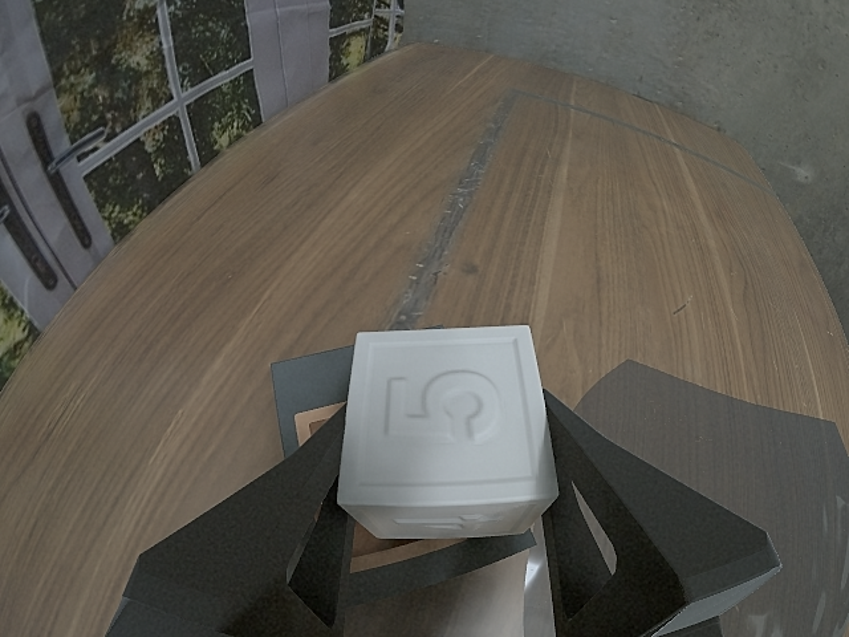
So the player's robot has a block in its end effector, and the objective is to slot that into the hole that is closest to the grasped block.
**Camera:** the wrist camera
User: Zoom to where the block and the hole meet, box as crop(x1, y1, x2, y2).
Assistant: crop(250, 167, 720, 637)
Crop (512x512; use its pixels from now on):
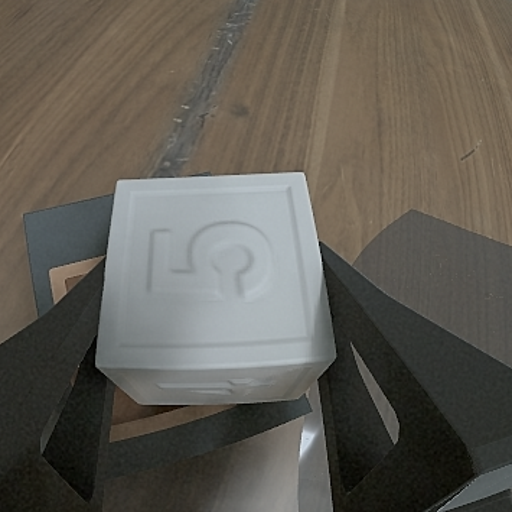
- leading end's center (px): [216, 330]
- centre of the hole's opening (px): [157, 331]
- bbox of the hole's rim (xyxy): [63, 242, 262, 429]
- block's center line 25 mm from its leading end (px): [215, 303]
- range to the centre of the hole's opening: 15.4 cm
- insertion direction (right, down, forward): [-0.06, 0.61, 0.79]
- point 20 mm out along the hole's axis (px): [157, 314]
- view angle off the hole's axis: 15°
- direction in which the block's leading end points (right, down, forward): [0.07, 0.65, 0.75]
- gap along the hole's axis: 9 mm
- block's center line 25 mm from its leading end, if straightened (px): [227, 307]
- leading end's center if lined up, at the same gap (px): [157, 324]
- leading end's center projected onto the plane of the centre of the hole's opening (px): [213, 337]
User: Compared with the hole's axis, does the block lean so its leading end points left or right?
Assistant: right
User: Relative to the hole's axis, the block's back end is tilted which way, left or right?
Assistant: left
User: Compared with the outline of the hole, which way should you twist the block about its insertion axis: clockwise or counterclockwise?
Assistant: Twist it counterclockwise.
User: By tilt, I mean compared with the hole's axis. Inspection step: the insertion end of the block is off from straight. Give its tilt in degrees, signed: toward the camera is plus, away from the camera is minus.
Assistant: 2°
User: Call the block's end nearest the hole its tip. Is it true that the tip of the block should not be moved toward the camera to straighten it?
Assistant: Yes
